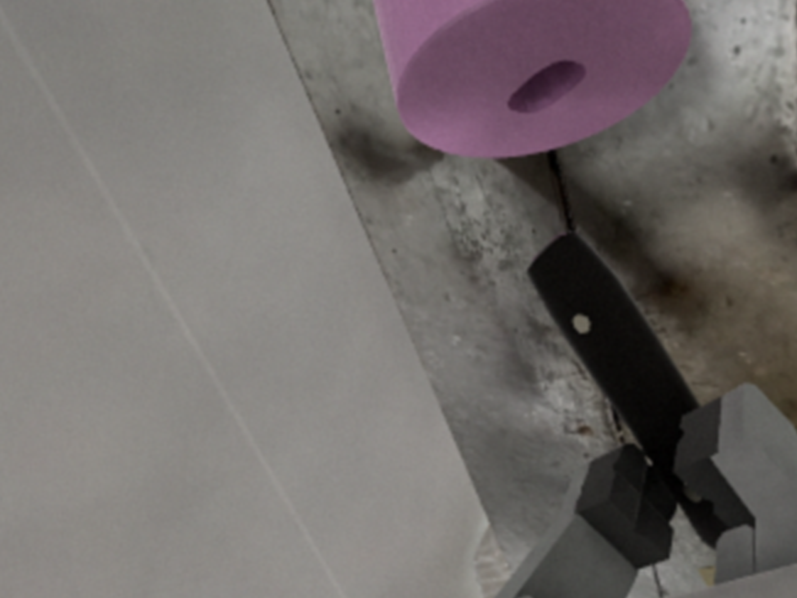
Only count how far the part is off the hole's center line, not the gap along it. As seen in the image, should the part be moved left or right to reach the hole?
Right
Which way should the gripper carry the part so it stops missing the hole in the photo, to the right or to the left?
It should carry it to the right.
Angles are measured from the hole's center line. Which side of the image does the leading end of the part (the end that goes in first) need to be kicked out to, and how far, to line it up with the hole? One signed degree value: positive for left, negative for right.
-17°
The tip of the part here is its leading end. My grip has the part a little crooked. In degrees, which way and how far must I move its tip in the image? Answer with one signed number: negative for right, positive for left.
-17°
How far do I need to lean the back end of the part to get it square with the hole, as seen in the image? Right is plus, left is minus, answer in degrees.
-17°
